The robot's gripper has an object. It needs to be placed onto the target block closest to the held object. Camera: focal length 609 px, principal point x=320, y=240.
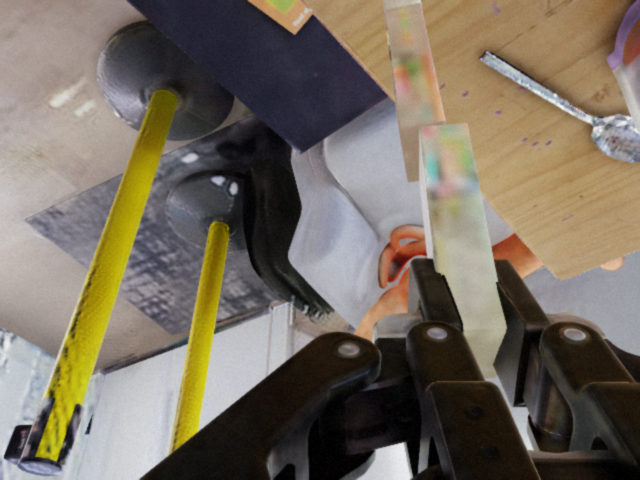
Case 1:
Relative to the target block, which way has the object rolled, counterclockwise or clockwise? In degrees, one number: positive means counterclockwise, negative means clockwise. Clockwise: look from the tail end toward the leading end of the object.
-6

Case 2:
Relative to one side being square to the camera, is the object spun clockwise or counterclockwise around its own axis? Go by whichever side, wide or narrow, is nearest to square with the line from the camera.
Clockwise

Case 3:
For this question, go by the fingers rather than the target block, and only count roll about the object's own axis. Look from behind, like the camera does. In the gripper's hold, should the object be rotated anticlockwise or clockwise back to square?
It should be rotated clockwise by 7 degrees.

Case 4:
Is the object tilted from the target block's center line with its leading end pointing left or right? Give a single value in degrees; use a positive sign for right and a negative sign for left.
1

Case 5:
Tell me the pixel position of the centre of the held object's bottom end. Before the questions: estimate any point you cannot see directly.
x=442, y=153

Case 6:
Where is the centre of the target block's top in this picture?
x=425, y=153

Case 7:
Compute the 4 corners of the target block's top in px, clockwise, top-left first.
x=397, y=128, x=446, y=119, x=451, y=177, x=407, y=184

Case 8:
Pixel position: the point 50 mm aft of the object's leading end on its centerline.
x=460, y=274

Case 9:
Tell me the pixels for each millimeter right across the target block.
3.1

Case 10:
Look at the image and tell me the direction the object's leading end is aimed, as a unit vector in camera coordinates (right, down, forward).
[0.03, -0.76, 0.65]

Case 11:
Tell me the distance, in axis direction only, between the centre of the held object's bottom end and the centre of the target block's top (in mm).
2.1 mm

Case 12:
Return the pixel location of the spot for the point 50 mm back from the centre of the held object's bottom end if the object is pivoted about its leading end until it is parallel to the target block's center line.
x=464, y=273

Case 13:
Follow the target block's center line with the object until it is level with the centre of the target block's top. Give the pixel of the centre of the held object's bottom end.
x=441, y=149
